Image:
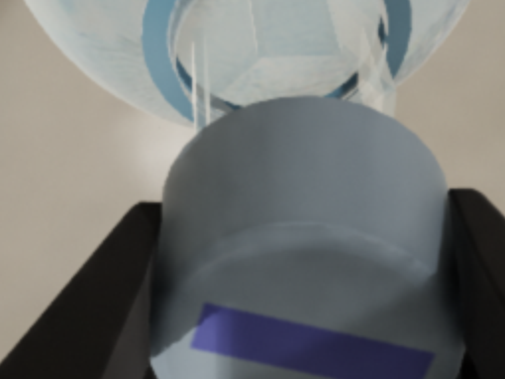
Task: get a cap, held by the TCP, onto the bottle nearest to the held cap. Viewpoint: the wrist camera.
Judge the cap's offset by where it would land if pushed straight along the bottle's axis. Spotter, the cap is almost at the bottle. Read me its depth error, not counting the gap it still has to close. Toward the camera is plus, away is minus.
-2 mm
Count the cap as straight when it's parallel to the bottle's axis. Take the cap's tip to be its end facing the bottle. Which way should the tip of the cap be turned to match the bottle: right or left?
Left
